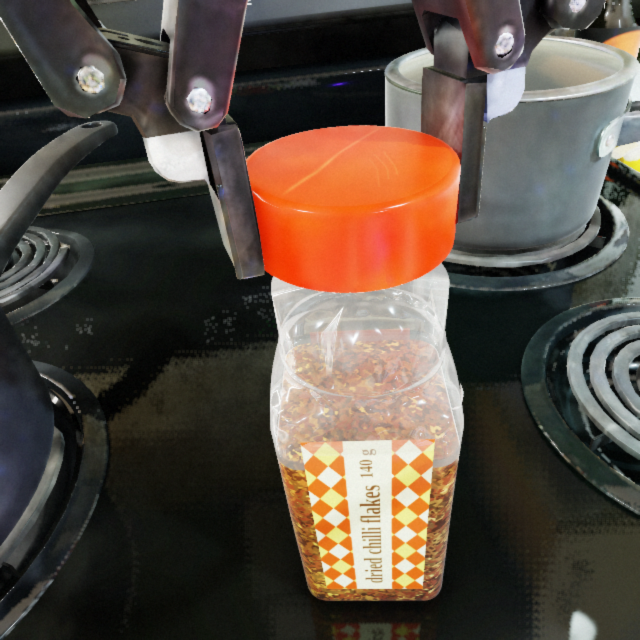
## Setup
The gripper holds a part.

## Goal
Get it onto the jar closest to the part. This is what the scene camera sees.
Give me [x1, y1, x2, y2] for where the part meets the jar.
[160, 80, 510, 430]
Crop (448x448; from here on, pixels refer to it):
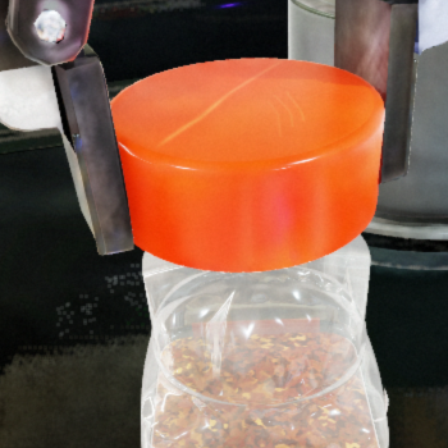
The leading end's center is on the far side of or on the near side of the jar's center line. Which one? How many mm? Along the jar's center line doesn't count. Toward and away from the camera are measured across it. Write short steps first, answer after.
Leading end at (244, 199), jar at (254, 254)
Gap along the axis ≈ 11.1 mm
Pushed straight on, it lands at (246, 242)
Its miss has a component of 11.9 px to the far side
Scale that way ≈ 2.45 px/mm
Offset = 11.9 / 2.45 = 4.9 mm
=> 4.9 mm to the far side
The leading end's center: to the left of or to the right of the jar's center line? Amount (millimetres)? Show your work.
Leading end at (244, 199), jar at (254, 254)
Gap along the axis ≈ 11.1 mm
Pushed straight on, it lands at (246, 242)
Its miss has a component of 7.4 px left
Scale that way ≈ 4.46 px/mm
Offset = 7.4 / 4.46 = 1.7 mm
=> 1.7 mm left
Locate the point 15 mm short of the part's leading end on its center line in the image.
(242, 134)
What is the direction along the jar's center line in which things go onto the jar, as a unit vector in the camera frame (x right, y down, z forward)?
[0.08, 0.78, 0.62]
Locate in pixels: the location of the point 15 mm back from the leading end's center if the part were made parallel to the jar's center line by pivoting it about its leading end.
(241, 134)
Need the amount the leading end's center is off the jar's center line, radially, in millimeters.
5.1
